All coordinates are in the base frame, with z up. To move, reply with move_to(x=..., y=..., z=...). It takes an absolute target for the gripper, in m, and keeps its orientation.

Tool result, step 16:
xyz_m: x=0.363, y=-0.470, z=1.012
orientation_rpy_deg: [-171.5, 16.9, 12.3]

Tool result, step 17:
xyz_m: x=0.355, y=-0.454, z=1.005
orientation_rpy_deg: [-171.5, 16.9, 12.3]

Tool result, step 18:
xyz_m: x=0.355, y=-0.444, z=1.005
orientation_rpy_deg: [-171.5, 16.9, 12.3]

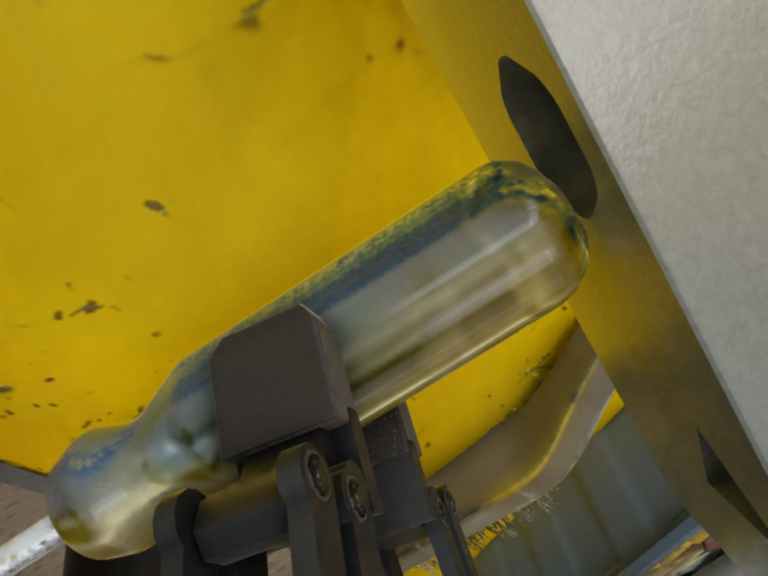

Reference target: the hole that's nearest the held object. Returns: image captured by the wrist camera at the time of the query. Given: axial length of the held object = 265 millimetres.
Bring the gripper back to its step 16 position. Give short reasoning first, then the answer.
Now at x=0.355, y=-0.444, z=1.005
Move by x=0.008, y=-0.026, z=0.007
x: 0.355 + 0.008 = 0.363
y: -0.444 - 0.026 = -0.470
z: 1.005 + 0.007 = 1.012
Final answer: move_to(x=0.363, y=-0.470, z=1.012)
